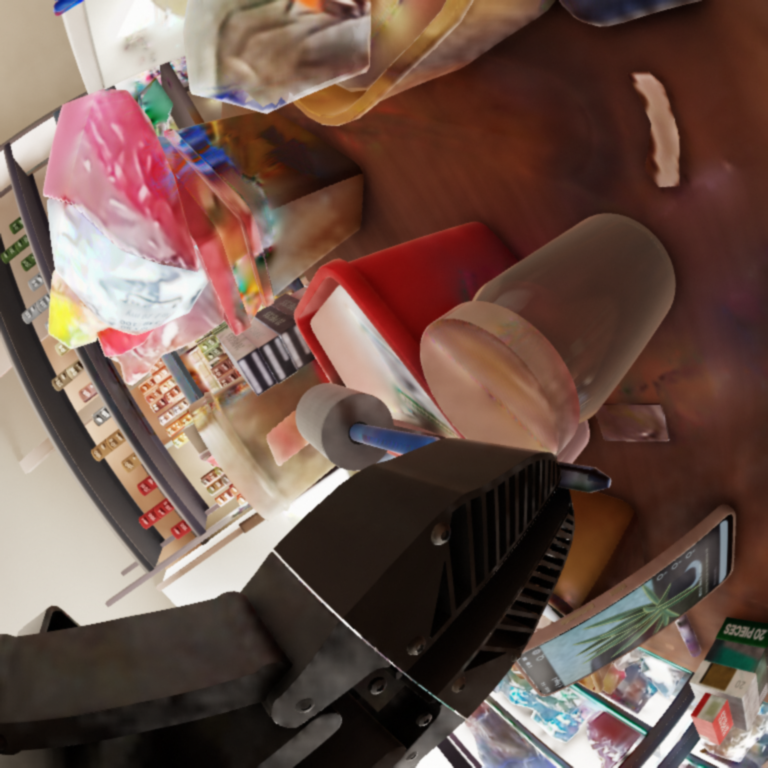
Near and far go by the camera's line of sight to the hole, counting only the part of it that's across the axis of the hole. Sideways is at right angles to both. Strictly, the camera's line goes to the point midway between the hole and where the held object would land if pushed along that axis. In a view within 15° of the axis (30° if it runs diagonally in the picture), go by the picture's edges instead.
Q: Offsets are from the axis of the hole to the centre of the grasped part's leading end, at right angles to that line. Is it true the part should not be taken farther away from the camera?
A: No

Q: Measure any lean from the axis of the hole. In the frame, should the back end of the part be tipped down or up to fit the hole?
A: down

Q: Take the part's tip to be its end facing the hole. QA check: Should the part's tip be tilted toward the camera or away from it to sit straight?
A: The tip should be tilted 3.9° away from the camera.

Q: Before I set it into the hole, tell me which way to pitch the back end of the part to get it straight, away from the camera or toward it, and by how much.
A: Toward the camera by 3.9°
